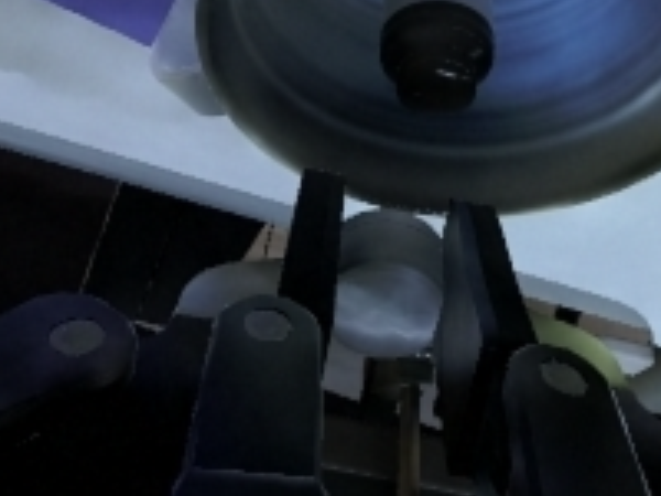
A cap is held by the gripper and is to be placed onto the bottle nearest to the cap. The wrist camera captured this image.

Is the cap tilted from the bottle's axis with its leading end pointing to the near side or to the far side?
far side

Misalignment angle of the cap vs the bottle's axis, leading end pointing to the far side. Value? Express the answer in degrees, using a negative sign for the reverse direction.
21

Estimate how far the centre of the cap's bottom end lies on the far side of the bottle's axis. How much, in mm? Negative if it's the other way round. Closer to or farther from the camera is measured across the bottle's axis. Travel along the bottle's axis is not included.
8

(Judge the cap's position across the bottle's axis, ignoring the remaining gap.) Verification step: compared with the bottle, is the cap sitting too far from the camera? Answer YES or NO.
YES

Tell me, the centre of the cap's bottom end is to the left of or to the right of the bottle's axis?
left

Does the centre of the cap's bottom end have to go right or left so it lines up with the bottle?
right

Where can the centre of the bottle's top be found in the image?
(435, 92)

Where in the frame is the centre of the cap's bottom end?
(384, 256)

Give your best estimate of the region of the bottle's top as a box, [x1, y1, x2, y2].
[395, 64, 476, 117]

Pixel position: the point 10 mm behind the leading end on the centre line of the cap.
(383, 297)

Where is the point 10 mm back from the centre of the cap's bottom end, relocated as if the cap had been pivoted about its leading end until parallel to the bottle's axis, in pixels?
(381, 310)

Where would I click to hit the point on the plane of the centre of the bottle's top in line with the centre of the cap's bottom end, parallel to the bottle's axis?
(394, 114)
